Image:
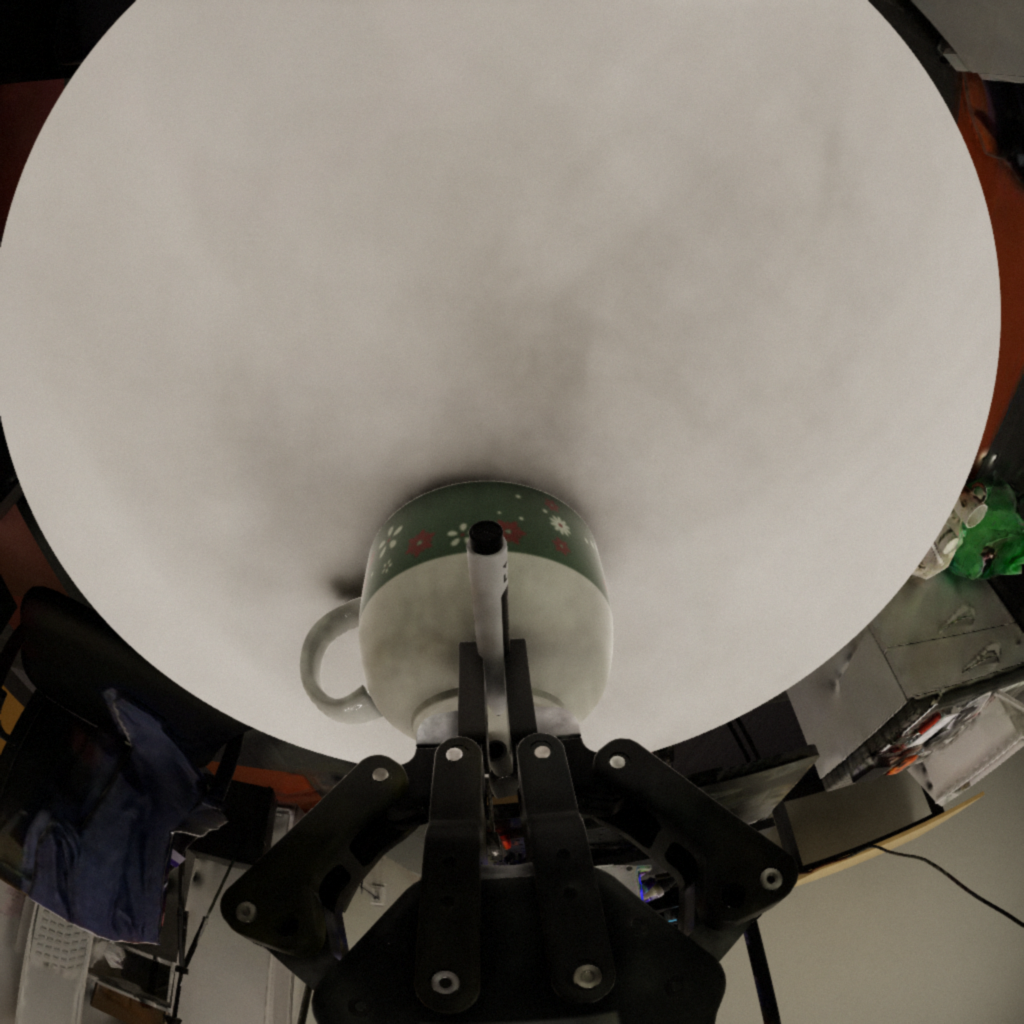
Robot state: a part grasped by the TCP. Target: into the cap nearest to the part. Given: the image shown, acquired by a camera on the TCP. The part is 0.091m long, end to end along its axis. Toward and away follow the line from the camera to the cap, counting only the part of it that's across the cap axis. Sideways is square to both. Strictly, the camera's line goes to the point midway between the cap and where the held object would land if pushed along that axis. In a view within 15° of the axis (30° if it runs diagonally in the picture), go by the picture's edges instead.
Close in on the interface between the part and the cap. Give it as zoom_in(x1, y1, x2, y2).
zoom_in(430, 670, 550, 790)
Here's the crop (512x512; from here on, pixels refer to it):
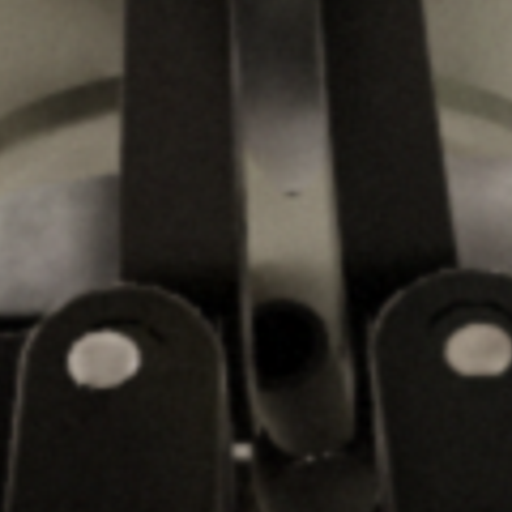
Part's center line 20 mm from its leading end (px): x=283, y=77
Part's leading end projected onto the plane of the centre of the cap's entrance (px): x=347, y=319
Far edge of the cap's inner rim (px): x=262, y=313
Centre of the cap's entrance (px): x=276, y=344
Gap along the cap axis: 27 mm
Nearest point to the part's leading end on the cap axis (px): x=213, y=221

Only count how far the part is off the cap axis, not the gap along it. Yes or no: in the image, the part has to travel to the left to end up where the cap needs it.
Yes

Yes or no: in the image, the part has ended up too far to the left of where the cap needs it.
No
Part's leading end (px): x=292, y=194

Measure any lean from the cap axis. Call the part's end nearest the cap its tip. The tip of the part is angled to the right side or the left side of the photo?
It is angled to the left side.

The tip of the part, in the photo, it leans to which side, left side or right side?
left
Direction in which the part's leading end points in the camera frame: [0.01, 0.77, 0.63]

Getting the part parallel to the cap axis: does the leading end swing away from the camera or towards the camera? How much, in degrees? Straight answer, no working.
4° towards

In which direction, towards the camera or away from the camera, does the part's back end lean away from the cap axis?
Towards
